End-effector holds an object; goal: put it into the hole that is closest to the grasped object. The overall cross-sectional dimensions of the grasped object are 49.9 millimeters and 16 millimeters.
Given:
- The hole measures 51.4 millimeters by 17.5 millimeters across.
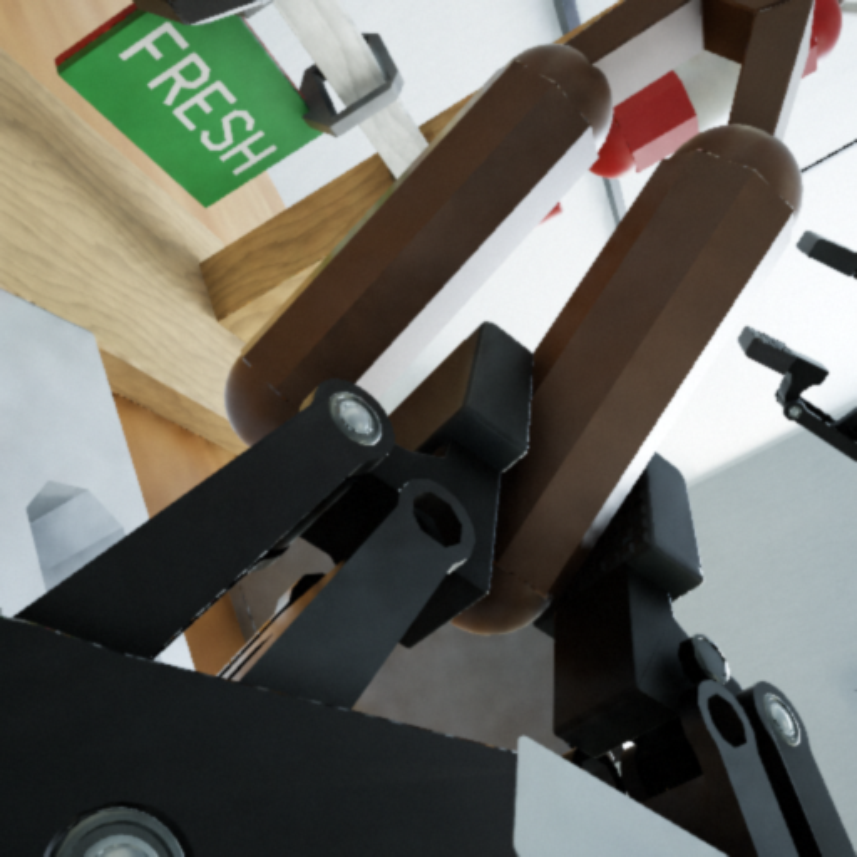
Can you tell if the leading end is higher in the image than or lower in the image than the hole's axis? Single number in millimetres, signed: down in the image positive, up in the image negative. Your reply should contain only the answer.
-3

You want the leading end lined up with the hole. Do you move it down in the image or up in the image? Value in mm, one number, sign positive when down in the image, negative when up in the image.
3

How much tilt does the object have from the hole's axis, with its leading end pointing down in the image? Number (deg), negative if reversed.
24

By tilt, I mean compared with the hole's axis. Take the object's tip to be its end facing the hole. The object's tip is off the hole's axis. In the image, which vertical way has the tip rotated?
Down

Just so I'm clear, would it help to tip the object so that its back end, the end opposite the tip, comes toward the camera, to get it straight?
Yes

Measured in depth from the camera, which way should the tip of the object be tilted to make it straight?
Away from the camera

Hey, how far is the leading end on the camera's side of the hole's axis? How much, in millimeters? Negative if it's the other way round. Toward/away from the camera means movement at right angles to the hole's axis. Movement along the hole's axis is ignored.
-5

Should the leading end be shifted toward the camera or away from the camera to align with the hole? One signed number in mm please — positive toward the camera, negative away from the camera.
5

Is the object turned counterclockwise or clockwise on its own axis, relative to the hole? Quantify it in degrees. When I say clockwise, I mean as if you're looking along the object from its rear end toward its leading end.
clockwise, 3°

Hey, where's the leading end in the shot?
(339, 526)

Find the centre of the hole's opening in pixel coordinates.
(119, 674)

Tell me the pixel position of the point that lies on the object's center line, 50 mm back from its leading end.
(597, 197)

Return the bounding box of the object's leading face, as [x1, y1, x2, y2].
[219, 426, 475, 645]

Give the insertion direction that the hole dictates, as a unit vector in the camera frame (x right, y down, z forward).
[-0.86, 0.47, 0.19]

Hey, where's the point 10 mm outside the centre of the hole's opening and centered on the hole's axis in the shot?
(187, 638)

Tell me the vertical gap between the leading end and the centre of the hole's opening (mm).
31 mm

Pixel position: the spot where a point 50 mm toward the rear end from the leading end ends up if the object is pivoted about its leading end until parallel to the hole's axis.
(735, 317)

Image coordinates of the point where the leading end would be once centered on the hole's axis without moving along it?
(339, 559)

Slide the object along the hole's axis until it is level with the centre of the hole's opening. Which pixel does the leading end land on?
(130, 637)
